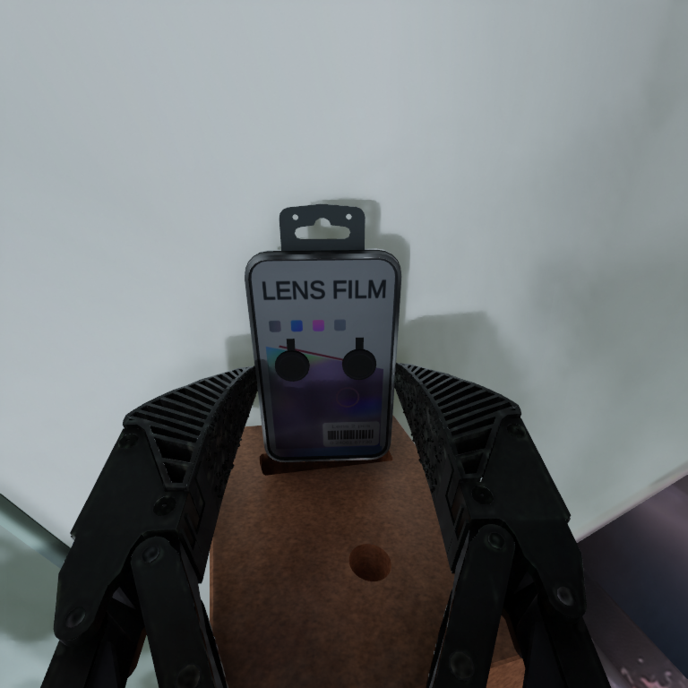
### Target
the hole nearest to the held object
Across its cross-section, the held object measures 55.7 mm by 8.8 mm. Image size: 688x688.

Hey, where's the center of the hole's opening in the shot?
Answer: (327, 457)
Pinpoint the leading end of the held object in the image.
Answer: (328, 456)
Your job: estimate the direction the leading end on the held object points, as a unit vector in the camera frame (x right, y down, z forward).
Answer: [0.00, 0.89, 0.45]
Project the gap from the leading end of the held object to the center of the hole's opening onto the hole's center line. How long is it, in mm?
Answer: 3 mm
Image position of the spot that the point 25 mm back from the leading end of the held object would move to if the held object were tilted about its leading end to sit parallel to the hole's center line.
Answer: (333, 408)
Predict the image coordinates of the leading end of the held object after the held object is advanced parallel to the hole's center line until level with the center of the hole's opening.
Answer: (327, 460)
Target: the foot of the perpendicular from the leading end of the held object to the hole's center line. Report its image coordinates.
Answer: (328, 452)
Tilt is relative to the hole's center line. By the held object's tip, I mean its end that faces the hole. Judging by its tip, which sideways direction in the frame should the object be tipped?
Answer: Left
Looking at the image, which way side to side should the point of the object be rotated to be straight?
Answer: Left
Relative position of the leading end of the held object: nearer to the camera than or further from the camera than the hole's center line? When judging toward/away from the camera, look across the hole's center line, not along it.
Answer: nearer
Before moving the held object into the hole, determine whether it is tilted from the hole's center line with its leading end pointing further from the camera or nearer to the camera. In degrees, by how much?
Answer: further, 5°
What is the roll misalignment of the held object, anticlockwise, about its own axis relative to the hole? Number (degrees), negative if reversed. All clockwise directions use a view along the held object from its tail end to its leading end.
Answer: -15
